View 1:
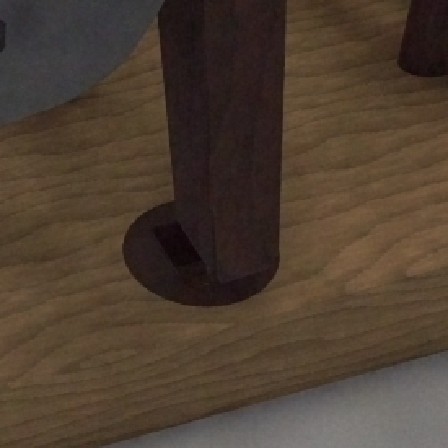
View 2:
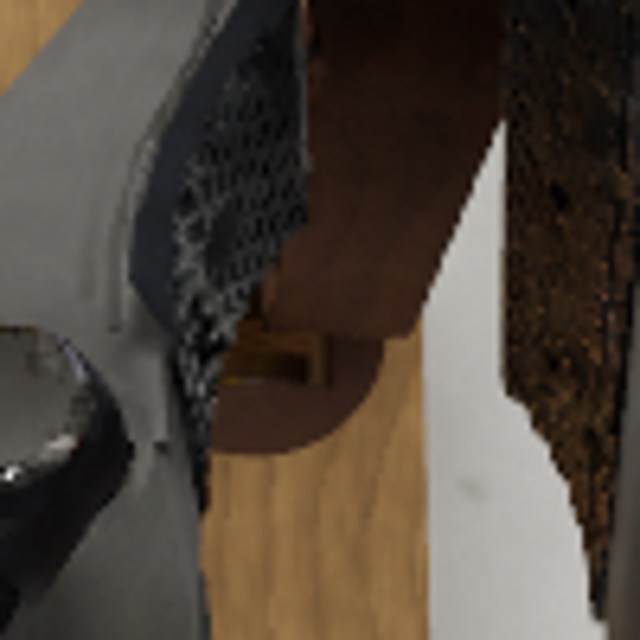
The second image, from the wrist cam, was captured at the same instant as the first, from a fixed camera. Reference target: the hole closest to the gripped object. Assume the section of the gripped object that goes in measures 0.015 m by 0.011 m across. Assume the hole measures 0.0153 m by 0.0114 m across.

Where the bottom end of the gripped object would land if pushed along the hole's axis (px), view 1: [224, 277]
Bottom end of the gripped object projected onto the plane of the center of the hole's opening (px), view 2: [329, 318]
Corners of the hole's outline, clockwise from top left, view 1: [151, 229], [209, 213], [250, 270], [186, 287]
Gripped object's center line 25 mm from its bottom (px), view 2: [358, 210]

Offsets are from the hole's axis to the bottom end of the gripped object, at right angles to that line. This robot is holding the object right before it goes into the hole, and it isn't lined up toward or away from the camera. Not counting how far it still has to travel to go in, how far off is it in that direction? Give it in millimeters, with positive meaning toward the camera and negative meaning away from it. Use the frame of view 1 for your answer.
+6.5 mm

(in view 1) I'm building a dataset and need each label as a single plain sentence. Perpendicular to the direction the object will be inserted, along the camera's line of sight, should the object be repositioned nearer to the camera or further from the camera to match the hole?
It should be repositioned further from the camera.

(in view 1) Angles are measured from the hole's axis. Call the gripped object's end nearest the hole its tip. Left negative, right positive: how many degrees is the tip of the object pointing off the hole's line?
3.2°

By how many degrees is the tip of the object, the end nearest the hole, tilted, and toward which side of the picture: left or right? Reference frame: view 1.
3.2° to the right

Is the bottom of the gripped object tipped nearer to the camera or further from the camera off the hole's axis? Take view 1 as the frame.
Further
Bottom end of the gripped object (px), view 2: [335, 294]
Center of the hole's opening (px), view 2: [254, 326]
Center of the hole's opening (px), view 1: [198, 248]
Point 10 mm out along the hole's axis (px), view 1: [199, 211]
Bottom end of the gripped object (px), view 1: [225, 251]
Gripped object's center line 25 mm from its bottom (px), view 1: [221, 144]
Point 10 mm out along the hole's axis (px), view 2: [259, 290]
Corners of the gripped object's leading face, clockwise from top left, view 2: [270, 248], [400, 252], [400, 341], [268, 337]

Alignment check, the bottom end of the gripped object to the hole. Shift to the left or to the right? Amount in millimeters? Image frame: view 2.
7.7 mm left

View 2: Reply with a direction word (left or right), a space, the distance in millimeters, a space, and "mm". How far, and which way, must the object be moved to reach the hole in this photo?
left 7.7 mm
